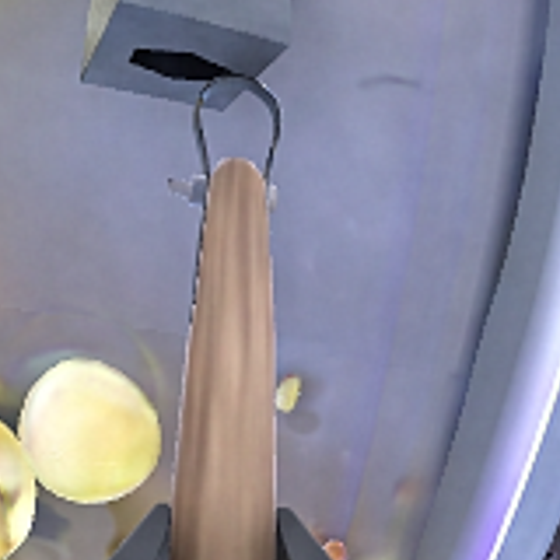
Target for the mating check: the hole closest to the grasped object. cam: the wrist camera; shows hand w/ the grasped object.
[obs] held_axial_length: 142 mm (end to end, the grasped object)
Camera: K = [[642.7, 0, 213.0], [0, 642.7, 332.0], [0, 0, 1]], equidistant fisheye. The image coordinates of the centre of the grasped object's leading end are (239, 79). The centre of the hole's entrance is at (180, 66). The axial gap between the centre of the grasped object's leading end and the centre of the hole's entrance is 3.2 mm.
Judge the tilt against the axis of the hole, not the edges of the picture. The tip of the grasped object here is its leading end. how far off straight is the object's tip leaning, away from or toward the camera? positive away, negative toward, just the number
+8°
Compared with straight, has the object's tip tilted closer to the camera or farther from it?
Farther from the camera.
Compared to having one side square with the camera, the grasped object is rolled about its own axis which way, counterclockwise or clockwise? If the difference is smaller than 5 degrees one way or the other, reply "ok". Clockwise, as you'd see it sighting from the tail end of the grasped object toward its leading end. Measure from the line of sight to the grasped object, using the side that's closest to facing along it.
Clockwise
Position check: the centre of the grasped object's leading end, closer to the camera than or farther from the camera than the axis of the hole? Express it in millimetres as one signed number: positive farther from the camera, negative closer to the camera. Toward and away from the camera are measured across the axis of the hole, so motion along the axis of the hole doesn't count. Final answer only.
-0.4
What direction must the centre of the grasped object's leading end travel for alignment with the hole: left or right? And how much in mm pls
Left, 13.2 mm
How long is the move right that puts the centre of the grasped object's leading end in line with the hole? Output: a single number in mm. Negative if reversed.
-13.2
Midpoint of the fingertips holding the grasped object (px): (222, 530)
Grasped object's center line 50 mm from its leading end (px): (231, 287)
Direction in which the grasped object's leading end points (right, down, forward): [0.04, -0.96, 0.27]
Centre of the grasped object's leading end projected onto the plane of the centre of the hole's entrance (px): (239, 67)
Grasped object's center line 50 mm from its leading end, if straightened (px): (233, 296)
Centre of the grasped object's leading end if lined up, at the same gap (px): (179, 77)
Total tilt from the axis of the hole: 8 degrees
